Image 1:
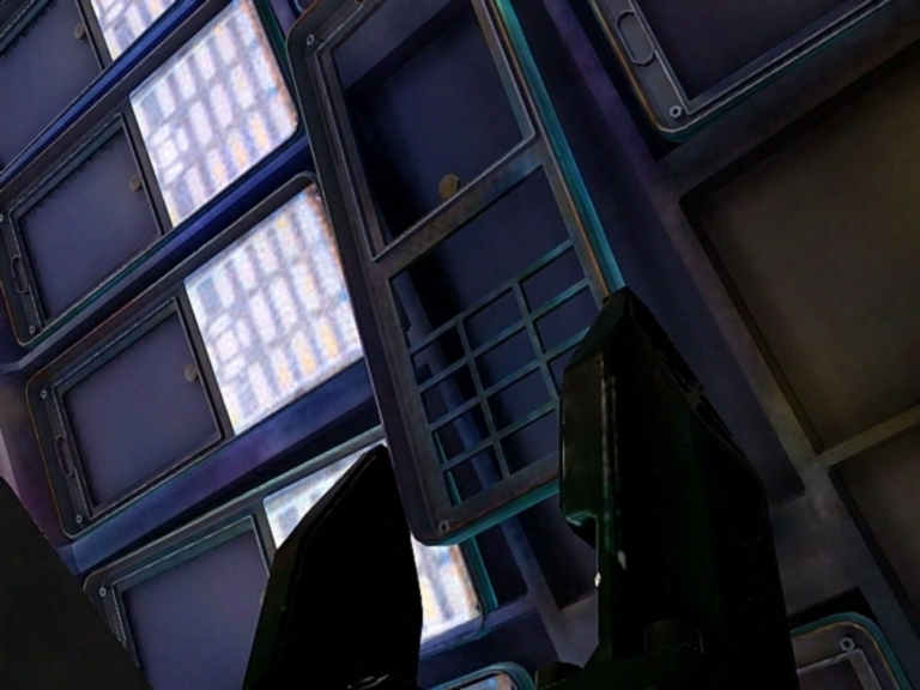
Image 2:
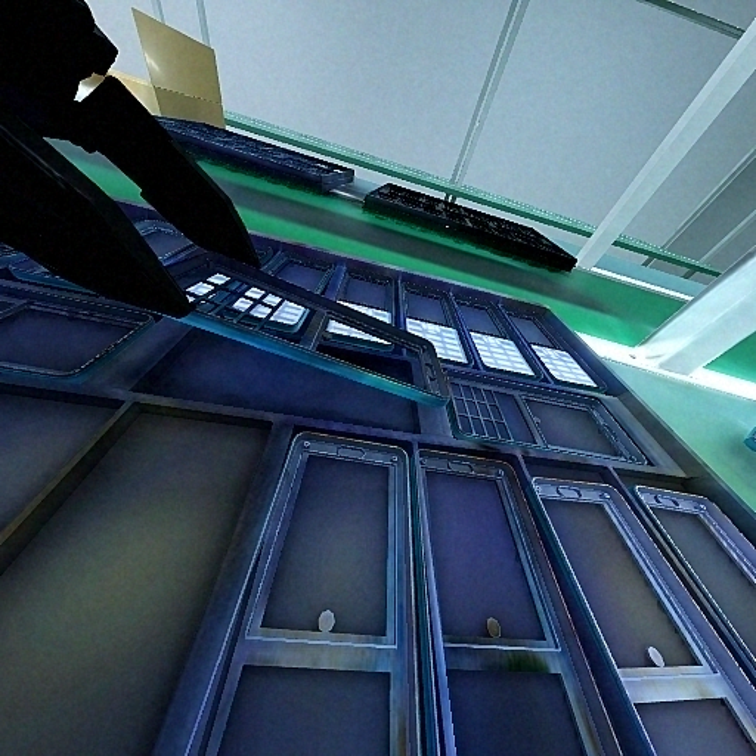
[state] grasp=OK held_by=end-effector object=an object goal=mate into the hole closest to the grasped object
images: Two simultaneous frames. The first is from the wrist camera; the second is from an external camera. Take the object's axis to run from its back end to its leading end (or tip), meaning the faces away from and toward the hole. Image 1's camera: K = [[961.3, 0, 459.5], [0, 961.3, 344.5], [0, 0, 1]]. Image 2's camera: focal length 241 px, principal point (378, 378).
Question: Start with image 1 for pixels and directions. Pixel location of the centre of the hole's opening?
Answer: (533, 267)
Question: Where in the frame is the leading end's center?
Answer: (455, 197)
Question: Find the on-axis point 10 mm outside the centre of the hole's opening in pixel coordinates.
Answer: (513, 261)
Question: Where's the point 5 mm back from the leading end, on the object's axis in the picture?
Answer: (438, 190)
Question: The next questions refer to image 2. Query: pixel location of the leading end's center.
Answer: (321, 335)
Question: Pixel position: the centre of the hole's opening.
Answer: (301, 372)
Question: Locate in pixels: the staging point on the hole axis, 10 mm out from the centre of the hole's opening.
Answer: (301, 359)
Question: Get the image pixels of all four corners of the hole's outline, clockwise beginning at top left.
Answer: (124, 391), (199, 320), (412, 360), (421, 434)
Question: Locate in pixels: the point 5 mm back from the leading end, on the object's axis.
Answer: (324, 326)
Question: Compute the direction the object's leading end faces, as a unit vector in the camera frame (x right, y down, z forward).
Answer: [-0.40, 0.72, 0.57]
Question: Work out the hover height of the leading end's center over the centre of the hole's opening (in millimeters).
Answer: 31 mm
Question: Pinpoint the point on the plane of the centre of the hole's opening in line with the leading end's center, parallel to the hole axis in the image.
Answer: (318, 378)
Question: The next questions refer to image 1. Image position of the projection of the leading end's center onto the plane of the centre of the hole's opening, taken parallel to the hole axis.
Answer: (523, 223)
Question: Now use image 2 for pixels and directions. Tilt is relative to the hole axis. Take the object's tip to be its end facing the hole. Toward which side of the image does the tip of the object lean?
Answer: Left
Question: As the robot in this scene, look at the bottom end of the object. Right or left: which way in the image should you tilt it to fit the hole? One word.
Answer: right
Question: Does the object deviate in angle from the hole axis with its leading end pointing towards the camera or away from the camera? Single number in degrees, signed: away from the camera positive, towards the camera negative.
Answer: -4
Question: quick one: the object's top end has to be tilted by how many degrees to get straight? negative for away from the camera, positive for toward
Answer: +4°
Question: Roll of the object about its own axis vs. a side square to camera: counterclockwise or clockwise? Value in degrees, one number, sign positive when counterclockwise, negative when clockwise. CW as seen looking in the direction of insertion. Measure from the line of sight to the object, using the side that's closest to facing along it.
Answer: -2
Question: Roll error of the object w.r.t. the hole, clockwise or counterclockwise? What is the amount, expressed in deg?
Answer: clockwise, 1 deg
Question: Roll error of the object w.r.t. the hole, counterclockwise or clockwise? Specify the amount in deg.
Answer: clockwise, 1 deg
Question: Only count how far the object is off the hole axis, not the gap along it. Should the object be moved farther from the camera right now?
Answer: Yes
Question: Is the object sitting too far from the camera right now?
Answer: No
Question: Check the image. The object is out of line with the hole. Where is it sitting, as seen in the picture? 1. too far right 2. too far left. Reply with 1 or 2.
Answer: 1
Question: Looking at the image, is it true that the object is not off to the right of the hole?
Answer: No
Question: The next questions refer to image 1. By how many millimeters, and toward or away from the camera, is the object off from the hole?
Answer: 6 mm away from the camera.
